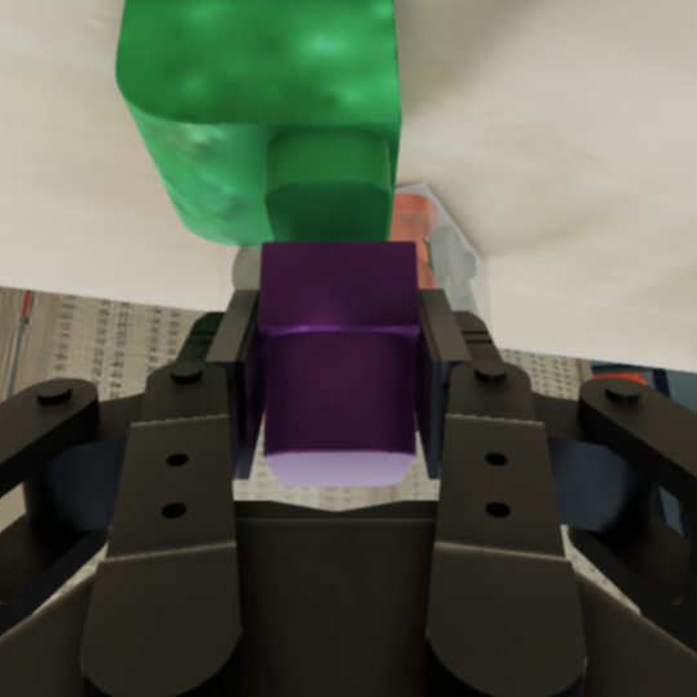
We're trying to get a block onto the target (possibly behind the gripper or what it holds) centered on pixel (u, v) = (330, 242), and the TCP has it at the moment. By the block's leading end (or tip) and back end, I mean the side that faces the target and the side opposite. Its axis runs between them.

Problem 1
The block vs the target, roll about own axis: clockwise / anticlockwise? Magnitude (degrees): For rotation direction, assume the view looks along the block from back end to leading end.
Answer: Clockwise, 1°
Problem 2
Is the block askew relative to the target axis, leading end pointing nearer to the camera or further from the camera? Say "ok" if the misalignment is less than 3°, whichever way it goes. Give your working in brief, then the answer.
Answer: If it were straight, the block would be seen about 69° from end-on
It's seen about 71° from end-on
Its back end leans 71 - 69 = 2° further from the camera, so its leading end points nearer to the camera
So: ok
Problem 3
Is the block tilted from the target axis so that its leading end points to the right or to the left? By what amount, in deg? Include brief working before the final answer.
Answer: Leading end at [339, 294]
30 mm back along its center line: [339, 427]
If it were straight, that would be at [341, 426]
The difference has a component of 2.0 px to the left
At about 4.65 px/mm, that's 2.0 / 4.65 = 0.4 mm
Its back end leans asin(0.4 / 30) = 1° that way, so its leading end points to the right
So: Right, 1°
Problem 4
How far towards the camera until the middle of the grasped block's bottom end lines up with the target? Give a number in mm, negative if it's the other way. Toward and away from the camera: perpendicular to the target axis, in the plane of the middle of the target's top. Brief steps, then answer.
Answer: Leading end at [339, 294], target at [330, 242]
Gap along the axis ≈ 12.1 mm
Pushed straight on, it lands at [338, 247]
Its miss has a component of 5.2 px further from the camera
Scale that way ≈ 1.75 px/mm
Offset = 5.2 / 1.75 = 3.0 mm
So: 3.0
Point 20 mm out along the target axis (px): [331, 323]
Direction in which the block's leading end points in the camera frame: [-0.01, -0.89, 0.45]
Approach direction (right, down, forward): [-0.02, -0.88, 0.47]
